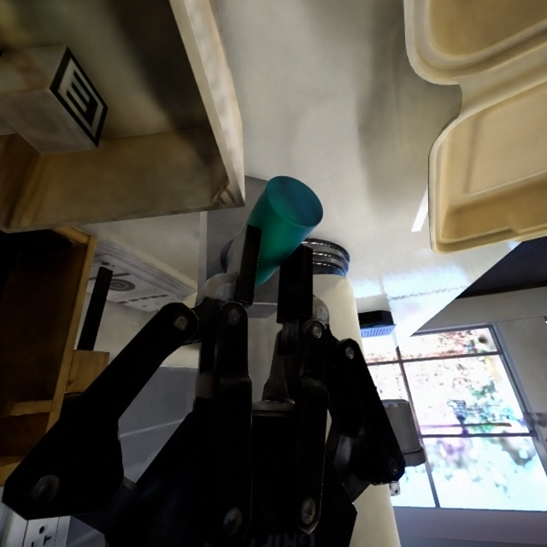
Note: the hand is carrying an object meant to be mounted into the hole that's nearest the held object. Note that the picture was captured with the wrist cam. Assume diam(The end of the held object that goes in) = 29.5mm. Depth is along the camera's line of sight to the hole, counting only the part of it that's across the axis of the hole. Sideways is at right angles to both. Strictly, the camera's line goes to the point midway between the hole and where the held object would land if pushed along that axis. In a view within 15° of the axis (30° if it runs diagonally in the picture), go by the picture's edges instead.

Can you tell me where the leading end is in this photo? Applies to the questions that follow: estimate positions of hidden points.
(249, 264)
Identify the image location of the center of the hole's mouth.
(246, 261)
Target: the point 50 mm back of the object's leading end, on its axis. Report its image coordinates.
(286, 212)
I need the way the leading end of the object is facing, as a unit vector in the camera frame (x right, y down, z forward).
[-0.42, 0.46, 0.78]
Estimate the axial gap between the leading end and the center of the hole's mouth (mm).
8 mm
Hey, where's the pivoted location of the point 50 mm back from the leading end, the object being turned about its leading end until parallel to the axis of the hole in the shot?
(282, 219)
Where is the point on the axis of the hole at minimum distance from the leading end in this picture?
(250, 256)
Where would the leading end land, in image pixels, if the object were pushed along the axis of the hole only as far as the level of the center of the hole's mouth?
(245, 269)
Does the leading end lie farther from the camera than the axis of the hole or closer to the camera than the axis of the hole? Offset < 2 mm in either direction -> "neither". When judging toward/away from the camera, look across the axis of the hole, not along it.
Closer
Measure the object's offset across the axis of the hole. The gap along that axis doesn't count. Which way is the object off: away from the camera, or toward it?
toward
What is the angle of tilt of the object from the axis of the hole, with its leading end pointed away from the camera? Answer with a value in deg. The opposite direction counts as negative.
-6
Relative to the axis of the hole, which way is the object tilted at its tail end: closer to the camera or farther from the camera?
Farther
